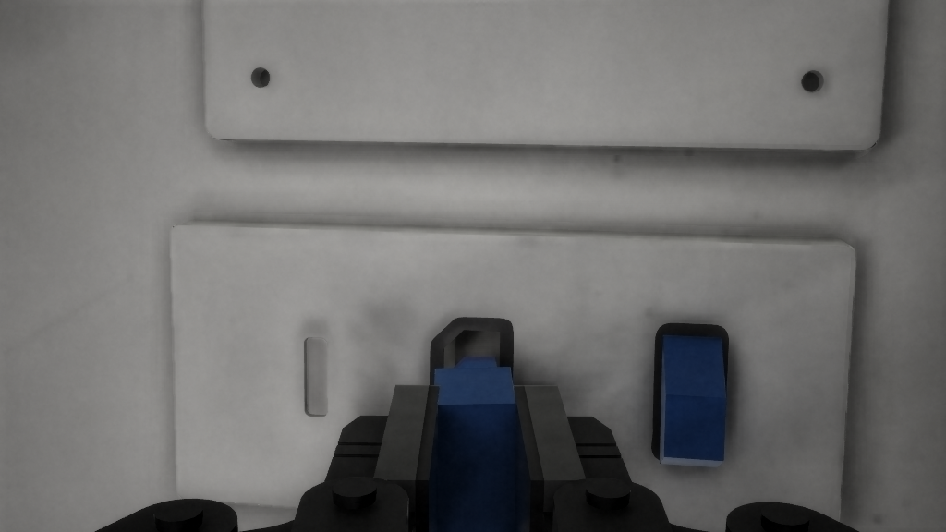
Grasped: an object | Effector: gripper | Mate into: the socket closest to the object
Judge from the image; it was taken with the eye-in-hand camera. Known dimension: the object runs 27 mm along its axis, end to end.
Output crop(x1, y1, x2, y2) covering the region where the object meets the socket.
crop(360, 260, 580, 480)
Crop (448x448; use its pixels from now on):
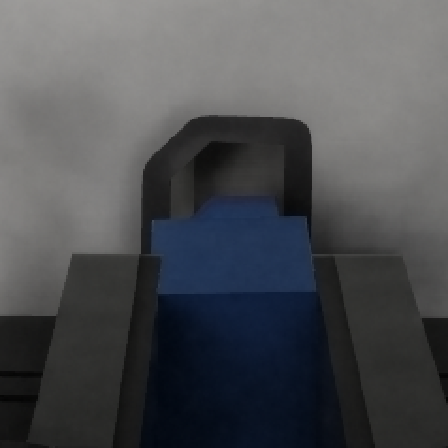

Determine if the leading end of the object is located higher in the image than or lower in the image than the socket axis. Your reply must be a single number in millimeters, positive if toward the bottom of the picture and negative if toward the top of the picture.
3.6

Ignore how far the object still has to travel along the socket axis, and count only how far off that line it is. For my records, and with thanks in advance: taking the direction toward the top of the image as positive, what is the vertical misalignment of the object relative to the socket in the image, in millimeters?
-3.6 mm
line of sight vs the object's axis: 20°
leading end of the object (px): x=229, y=297
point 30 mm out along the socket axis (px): x=154, y=354
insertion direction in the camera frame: [0.16, -0.13, 0.98]

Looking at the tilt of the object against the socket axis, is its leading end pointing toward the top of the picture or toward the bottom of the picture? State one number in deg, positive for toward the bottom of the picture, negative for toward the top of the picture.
-5

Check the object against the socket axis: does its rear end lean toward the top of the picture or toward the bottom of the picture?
down
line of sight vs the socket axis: 17°
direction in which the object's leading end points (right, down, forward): [-0.01, -0.22, 0.98]

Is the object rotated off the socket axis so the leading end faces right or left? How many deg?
left, 10°
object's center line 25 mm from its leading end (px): x=234, y=418
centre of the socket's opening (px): x=225, y=250
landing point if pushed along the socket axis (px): x=232, y=292
